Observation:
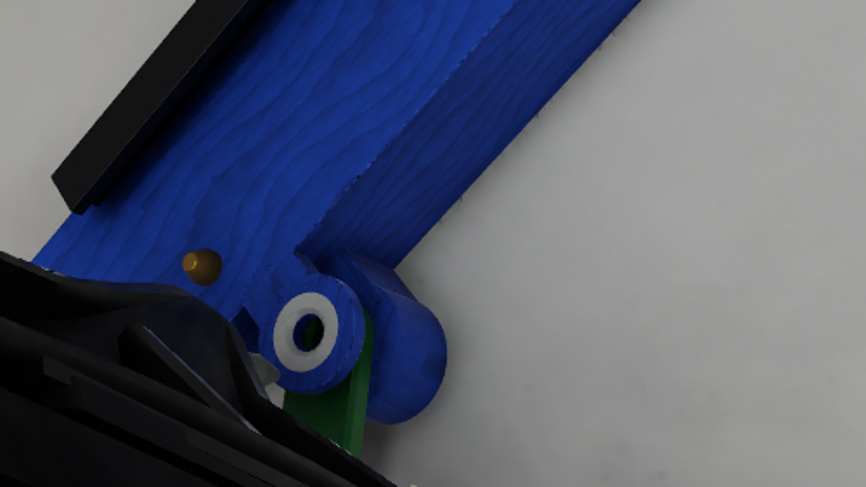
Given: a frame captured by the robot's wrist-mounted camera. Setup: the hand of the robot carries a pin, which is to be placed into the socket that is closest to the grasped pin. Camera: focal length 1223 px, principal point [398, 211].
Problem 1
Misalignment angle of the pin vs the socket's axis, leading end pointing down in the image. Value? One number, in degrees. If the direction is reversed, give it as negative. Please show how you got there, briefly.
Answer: Leading end at [275, 375]
10 mm back along its center line: [243, 370]
If it were straight, that would be at [242, 365]
The difference has a component of 4.4 px down in the image
At about 5.49 px/mm, that's 4.4 / 5.49 = 0.8 mm
Its back end leans asin(0.8 / 10) = 5° that way, so its leading end points up in the image
Answer: -5
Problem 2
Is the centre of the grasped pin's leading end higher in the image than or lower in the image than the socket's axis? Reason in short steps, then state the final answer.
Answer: Leading end at [275, 375], socket at [305, 331]
Gap along the axis ≈ 7.6 mm
Pushed straight in, it lands at [299, 381]
Its miss has a component of 49.4 px down in the image
Scale that way ≈ 5.12 px/mm
Offset = 49.4 / 5.12 = 9.6 mm
Answer: Lower
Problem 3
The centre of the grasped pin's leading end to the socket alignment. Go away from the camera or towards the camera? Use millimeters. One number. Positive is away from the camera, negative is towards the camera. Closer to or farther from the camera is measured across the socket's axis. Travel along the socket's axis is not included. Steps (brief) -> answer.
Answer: Leading end at [275, 375], socket at [305, 331]
Gap along the axis ≈ 7.6 mm
Pushed straight in, it lands at [299, 381]
Its miss has a component of 9.6 px towards the camera
Scale that way ≈ 3.94 px/mm
Offset = 9.6 / 3.94 = 2.4 mm
Answer: +2.4
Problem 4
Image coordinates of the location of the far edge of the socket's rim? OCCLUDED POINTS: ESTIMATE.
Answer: [289, 327]
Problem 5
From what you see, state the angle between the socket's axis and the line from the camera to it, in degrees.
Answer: 39°
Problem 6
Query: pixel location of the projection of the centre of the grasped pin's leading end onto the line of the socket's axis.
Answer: [281, 323]
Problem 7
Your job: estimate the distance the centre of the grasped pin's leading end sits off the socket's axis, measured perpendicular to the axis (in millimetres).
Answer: 10.0 mm
